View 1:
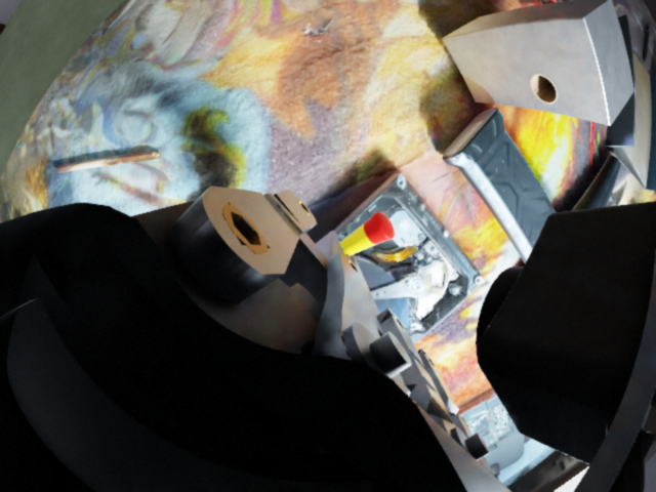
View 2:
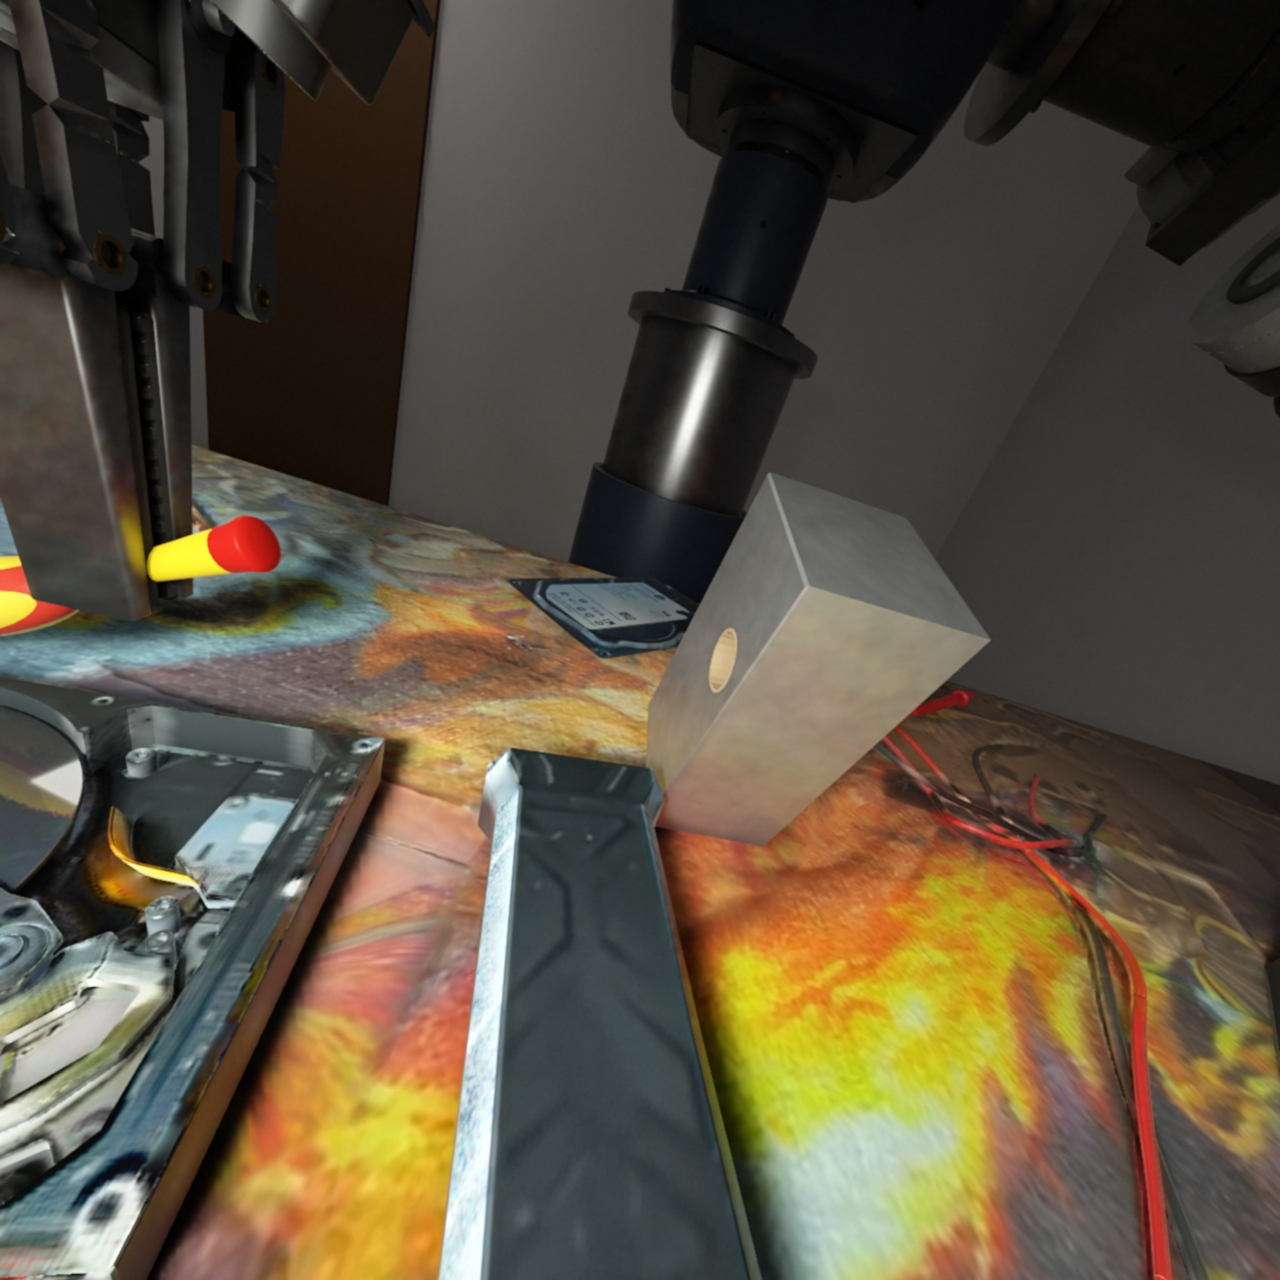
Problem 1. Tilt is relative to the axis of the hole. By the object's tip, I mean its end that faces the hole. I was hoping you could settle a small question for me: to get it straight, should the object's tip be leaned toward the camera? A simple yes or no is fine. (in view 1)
No
